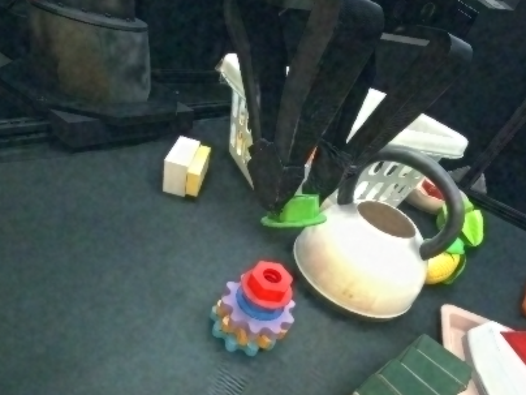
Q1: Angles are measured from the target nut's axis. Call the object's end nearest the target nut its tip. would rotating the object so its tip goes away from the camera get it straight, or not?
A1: yes
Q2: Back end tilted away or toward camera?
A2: away
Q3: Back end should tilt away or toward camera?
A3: toward
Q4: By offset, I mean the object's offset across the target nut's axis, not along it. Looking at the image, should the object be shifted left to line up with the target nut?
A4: No
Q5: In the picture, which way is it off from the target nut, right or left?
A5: left
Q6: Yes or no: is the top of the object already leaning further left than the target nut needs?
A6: yes
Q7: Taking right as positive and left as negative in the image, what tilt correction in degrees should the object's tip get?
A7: -24.0°
